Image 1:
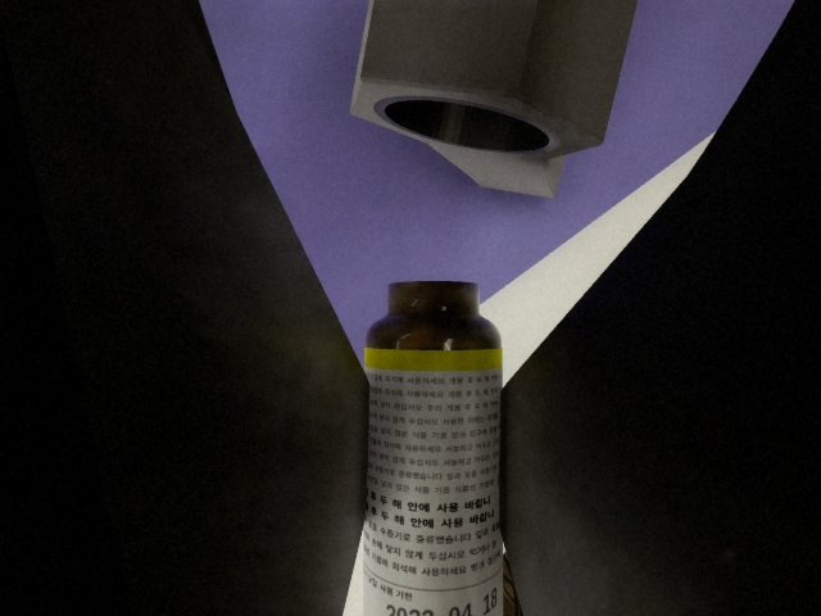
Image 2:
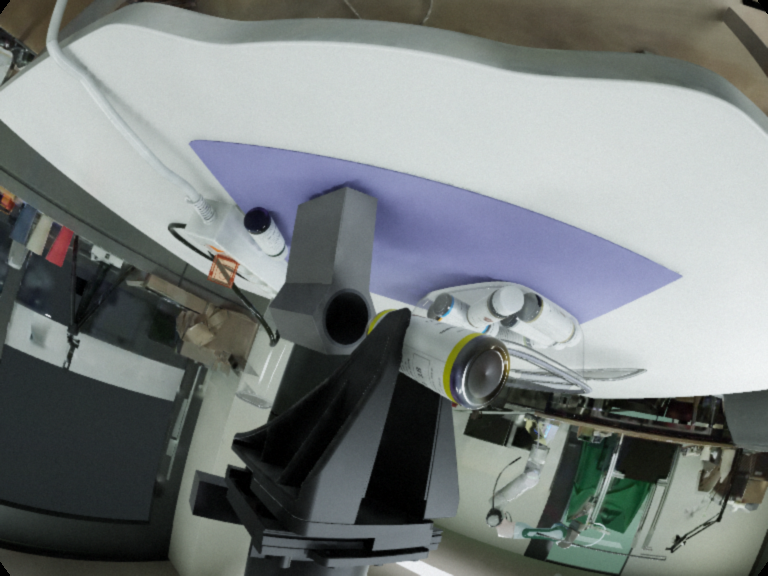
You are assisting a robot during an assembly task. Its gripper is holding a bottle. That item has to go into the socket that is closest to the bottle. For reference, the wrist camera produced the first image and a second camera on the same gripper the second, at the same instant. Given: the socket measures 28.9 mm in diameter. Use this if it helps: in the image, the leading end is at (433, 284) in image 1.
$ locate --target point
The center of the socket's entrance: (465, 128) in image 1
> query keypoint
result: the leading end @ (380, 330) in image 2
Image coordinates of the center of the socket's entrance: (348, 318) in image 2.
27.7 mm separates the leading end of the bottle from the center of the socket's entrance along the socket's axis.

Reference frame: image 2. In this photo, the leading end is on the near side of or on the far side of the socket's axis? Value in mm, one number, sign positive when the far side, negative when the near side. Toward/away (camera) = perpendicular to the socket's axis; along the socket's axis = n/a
-0.6

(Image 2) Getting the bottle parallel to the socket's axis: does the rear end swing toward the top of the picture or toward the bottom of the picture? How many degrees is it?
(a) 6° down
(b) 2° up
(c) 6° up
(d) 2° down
c

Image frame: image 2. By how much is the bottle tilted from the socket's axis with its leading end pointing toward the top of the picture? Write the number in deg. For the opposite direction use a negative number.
6

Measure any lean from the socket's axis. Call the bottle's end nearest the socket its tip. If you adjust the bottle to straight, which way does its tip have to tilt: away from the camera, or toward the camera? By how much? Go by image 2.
Toward the camera, 13 degrees

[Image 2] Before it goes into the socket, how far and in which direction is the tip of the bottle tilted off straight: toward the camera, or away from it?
13° away from the camera

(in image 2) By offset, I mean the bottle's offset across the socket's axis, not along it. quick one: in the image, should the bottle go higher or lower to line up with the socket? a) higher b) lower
a

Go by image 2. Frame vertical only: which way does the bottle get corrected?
Toward the top
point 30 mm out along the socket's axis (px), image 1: (430, 296)
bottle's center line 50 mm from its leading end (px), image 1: (432, 574)
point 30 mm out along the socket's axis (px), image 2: (385, 324)
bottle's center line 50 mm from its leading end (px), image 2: (446, 358)
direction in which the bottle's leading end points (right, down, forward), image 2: [-0.47, -0.09, 0.88]
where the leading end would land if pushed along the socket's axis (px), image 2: (346, 324)
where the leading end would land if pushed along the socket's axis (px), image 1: (466, 124)
